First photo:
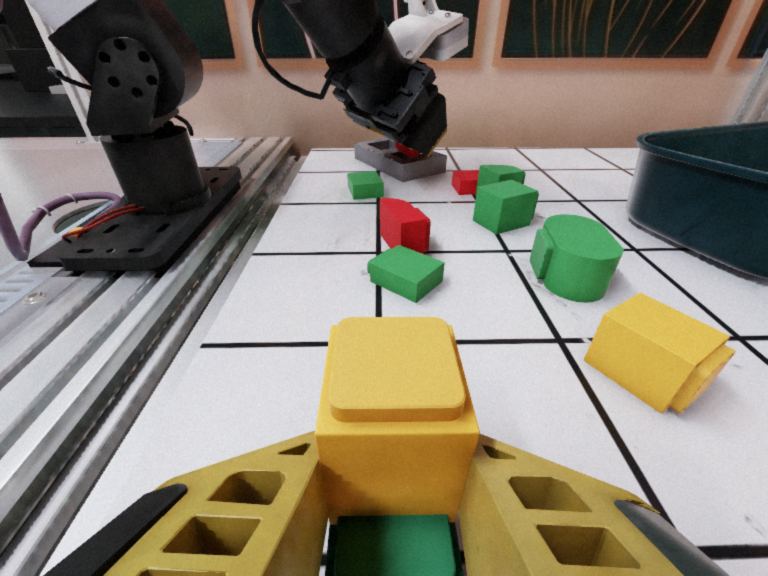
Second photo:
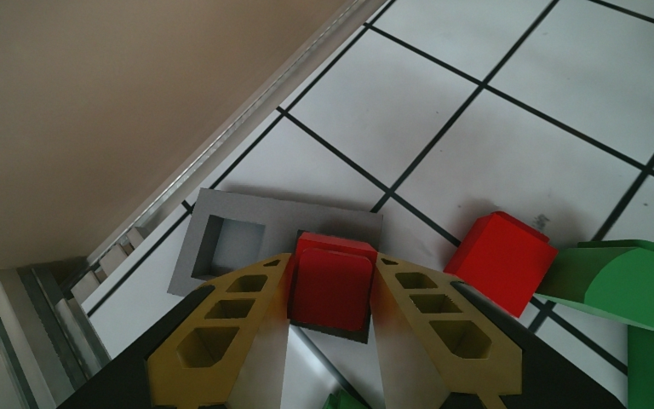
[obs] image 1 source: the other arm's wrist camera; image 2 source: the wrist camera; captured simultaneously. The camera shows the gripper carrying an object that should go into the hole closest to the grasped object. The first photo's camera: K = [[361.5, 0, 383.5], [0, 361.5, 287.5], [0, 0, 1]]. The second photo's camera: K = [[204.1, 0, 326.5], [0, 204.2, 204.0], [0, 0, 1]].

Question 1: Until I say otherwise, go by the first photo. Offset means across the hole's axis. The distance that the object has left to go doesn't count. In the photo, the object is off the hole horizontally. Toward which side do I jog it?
The left side

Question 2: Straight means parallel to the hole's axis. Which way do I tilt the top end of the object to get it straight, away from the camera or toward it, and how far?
Away from the camera, 16 degrees

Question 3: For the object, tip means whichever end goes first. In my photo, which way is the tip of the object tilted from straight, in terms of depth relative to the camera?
Away from the camera

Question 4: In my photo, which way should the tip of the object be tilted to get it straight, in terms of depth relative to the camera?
Toward the camera

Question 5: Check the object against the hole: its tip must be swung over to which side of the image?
Left

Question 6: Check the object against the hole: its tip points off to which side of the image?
Right

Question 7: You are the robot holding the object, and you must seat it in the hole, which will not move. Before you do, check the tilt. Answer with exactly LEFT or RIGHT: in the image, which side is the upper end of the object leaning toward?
LEFT

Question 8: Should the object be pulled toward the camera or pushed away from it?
pushed
